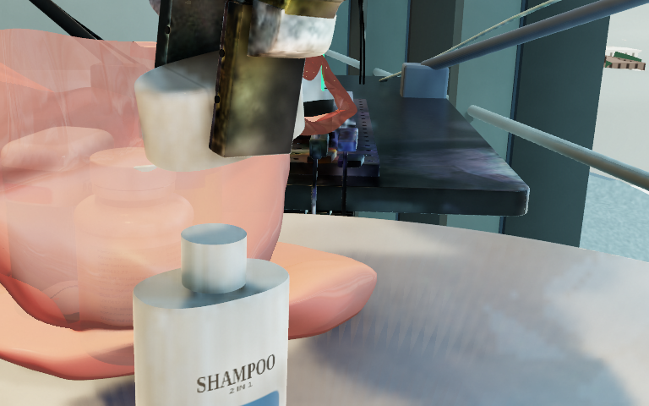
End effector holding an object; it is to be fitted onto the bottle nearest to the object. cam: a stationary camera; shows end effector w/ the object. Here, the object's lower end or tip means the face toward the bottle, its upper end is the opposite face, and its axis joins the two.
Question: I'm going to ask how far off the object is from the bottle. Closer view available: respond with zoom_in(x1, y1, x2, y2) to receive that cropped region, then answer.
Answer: zoom_in(100, 70, 330, 300)
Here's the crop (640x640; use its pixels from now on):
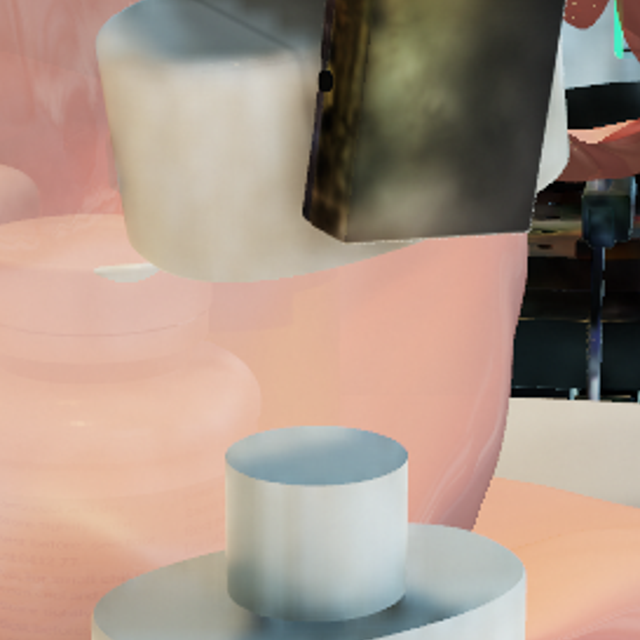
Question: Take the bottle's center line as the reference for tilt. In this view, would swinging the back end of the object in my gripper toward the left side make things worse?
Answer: Yes
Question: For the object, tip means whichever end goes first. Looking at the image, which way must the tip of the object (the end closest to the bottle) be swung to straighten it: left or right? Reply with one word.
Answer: left
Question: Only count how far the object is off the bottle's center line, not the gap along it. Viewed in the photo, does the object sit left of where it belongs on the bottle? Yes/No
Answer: No
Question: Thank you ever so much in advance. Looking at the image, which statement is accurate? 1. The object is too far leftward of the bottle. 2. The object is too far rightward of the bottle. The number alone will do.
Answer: 2
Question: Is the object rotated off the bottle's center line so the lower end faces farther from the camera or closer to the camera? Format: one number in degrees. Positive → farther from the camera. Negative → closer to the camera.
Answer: 11.9
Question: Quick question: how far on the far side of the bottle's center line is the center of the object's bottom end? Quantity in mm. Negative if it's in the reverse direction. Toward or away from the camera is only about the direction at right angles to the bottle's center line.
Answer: 5.7
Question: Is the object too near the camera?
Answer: No
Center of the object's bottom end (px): (355, 192)
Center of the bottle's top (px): (317, 454)
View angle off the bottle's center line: 70.4°
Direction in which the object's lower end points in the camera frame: [0.04, 0.87, 0.49]
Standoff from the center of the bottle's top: 25.3 mm
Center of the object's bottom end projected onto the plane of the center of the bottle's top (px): (352, 435)
